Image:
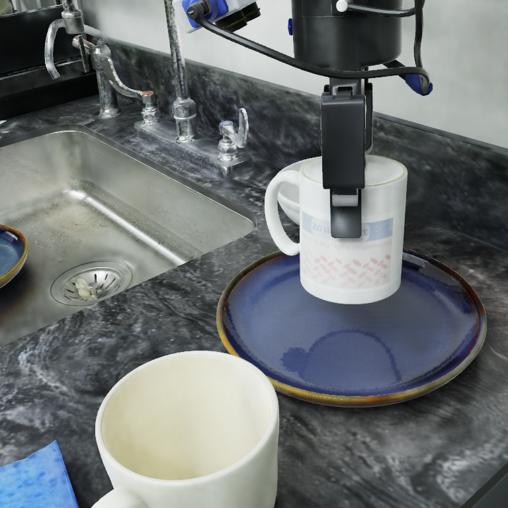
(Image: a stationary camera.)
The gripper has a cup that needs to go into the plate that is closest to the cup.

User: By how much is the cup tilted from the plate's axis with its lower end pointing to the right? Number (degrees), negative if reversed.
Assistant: -1

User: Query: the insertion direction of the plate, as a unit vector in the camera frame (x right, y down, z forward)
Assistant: [0.07, 0.85, 0.52]

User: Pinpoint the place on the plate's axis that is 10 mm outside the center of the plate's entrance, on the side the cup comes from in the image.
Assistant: [347, 295]

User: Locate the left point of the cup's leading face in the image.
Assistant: [300, 278]

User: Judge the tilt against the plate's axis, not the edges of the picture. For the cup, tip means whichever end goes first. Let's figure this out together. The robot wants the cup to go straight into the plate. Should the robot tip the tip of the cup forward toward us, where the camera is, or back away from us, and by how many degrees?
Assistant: Back away from us, 6 degrees.

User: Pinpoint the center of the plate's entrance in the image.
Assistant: [347, 305]

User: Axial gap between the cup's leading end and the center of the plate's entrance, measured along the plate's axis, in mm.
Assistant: 24.8 mm

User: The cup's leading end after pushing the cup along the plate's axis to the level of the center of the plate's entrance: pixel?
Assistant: [349, 304]

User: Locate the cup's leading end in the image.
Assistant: [349, 280]

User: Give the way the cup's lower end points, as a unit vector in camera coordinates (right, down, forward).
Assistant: [0.04, 0.90, 0.43]

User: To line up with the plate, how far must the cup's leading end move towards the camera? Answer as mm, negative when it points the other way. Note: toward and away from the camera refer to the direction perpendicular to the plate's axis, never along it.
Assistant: 1.3

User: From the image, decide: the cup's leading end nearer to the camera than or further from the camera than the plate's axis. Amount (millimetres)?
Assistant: 1.3 mm further

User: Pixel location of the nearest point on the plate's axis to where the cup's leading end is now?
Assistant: [348, 280]
